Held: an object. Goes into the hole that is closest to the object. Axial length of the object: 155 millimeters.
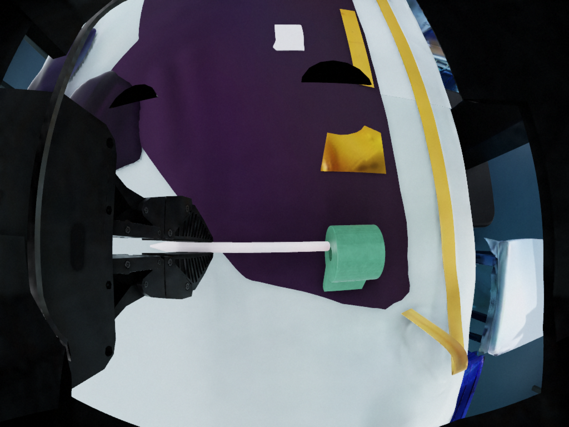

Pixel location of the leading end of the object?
[328, 246]
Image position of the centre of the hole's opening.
[330, 254]
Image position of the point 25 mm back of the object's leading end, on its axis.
[301, 246]
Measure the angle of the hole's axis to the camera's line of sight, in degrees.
77
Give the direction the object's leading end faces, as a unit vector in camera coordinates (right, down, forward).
[0.98, 0.01, 0.19]
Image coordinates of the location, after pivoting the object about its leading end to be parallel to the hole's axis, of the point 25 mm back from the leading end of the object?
[300, 246]
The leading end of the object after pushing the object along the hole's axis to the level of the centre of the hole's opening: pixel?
[329, 246]
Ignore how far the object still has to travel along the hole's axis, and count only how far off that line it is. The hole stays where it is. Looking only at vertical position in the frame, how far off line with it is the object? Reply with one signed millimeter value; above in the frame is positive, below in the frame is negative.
+7.1 mm
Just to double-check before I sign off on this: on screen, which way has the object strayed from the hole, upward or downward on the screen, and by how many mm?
Upward, 7.1 mm
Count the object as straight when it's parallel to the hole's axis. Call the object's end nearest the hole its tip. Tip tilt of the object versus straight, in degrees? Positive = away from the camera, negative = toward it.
+9°
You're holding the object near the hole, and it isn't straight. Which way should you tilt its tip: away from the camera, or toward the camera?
toward
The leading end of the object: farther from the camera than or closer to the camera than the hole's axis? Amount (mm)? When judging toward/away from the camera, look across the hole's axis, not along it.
Hard to tell from this view: somewhere between 5.0 mm closer and 12.0 mm farther. A closer look or another angle would help.
